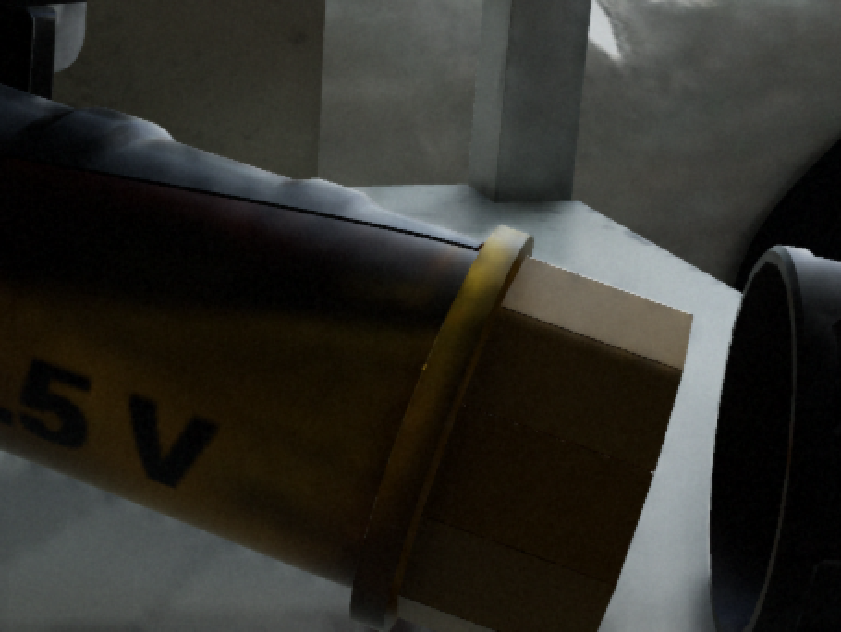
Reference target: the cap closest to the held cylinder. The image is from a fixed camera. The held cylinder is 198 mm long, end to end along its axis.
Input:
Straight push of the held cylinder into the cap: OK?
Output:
Not yet. Swing the held cylinder's tail end 11 degrees down in the image, pivoting on its leading end. Move the held cylinder 7.3 mm up in the image and 5.6 mm away from the camera. Then guide it straight in.
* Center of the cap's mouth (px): (746, 441)
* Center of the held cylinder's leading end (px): (631, 485)
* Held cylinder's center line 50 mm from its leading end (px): (254, 351)
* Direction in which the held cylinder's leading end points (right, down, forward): [0.94, 0.33, -0.04]
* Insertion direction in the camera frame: [0.99, 0.14, 0.02]
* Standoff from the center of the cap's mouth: 14.7 mm
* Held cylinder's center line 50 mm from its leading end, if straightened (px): (227, 429)
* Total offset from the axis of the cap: 9.2 mm
